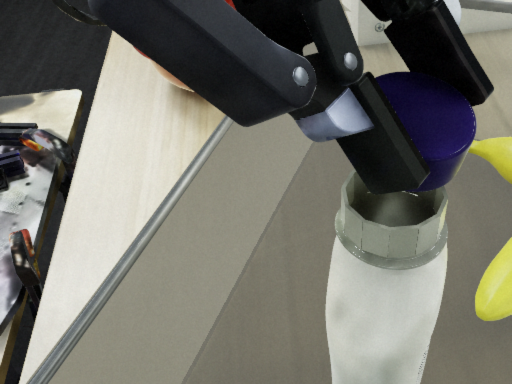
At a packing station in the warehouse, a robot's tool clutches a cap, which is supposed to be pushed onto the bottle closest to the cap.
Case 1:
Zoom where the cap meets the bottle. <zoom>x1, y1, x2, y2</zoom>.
<zoom>300, 40, 510, 250</zoom>
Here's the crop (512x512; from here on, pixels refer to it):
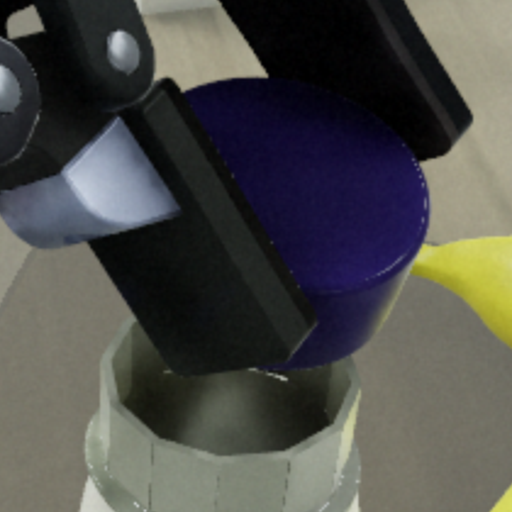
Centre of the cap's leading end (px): [250, 258]
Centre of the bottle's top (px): [229, 370]
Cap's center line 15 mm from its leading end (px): [279, 189]
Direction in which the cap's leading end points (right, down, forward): [-0.07, 0.57, 0.82]
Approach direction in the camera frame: [0.09, 0.73, 0.68]
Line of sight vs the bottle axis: 47 deg
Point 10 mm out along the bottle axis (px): [234, 318]
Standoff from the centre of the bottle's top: 9 mm
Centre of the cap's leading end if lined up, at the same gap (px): [234, 325]
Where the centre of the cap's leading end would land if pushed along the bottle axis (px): [245, 303]
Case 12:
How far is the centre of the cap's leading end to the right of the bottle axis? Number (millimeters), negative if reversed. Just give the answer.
+1
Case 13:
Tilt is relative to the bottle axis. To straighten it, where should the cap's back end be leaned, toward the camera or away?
It should be leaned away from the camera.
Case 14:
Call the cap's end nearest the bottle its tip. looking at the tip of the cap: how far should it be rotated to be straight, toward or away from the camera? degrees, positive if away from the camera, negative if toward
-10°
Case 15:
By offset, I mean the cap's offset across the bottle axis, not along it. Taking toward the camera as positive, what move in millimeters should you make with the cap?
15 mm
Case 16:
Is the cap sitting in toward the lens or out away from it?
out
